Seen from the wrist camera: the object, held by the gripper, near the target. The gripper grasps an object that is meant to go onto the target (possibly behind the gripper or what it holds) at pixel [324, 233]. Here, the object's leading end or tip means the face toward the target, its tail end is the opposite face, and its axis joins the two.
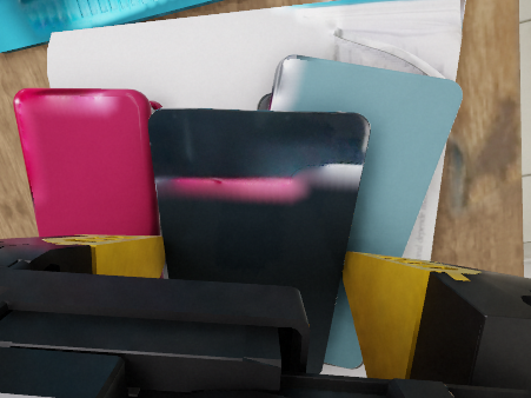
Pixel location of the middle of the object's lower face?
(252, 269)
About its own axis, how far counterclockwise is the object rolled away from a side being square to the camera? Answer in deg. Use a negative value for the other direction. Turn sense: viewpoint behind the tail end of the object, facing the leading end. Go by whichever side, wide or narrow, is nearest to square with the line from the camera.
1
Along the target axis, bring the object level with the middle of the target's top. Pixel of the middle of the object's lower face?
(257, 252)
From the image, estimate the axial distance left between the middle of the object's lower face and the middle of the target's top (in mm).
16 mm
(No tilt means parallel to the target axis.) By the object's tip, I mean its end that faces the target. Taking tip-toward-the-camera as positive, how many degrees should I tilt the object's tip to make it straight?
-10 degrees
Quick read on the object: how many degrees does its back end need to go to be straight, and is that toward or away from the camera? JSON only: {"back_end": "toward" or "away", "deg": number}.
{"back_end": "toward", "deg": 10}
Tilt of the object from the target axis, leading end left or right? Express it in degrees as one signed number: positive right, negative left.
-5
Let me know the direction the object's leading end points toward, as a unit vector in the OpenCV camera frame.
[0.06, -0.41, 0.91]
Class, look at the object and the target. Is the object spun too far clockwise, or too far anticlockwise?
anticlockwise
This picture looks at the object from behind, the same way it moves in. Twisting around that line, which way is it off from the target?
Counterclockwise.
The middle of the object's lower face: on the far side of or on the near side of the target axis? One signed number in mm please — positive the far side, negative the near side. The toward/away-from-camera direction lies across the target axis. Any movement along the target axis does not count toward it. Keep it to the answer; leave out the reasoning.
13
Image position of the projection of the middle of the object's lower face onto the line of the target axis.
(328, 250)
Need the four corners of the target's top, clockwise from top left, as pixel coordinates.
(278, 50), (471, 81), (359, 374), (224, 336)
